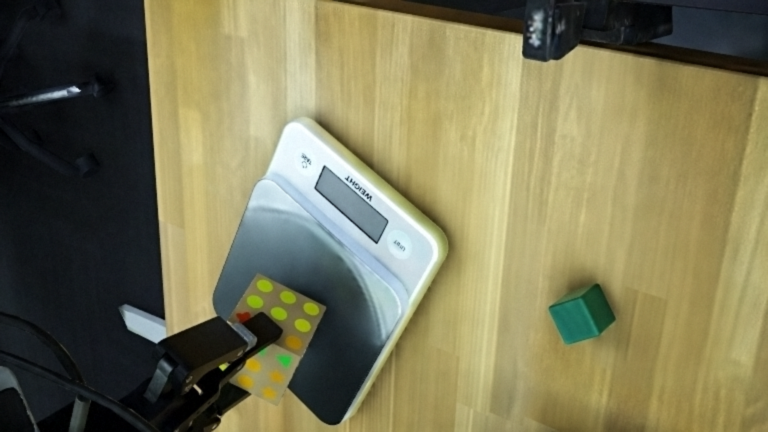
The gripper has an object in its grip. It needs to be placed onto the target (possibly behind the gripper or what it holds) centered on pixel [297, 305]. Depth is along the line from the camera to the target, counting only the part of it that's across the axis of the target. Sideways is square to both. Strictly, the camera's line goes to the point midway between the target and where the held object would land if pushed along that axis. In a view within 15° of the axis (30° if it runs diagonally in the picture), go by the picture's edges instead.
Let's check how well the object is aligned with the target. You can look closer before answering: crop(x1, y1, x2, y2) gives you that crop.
crop(100, 22, 510, 432)
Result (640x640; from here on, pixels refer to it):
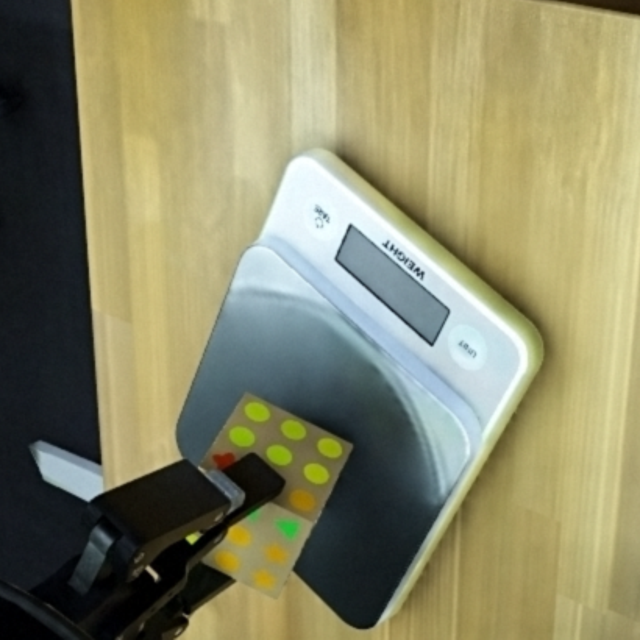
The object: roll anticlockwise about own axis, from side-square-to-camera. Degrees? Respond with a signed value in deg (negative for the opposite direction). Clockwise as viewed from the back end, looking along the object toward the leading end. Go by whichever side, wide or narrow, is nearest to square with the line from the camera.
4
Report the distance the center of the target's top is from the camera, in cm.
69.8 cm
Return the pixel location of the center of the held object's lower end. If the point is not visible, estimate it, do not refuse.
(282, 457)
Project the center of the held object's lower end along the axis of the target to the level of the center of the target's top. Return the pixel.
(306, 443)
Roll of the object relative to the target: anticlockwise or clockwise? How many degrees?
0 degrees
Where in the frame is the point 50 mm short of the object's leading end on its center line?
(243, 527)
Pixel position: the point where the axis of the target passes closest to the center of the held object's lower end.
(284, 456)
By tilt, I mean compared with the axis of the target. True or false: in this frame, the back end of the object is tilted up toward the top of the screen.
False
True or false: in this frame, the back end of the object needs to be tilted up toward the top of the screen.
True
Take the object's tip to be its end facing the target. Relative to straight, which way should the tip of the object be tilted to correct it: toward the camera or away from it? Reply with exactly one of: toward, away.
toward
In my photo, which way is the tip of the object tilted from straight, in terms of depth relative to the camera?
Away from the camera
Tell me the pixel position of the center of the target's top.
(308, 442)
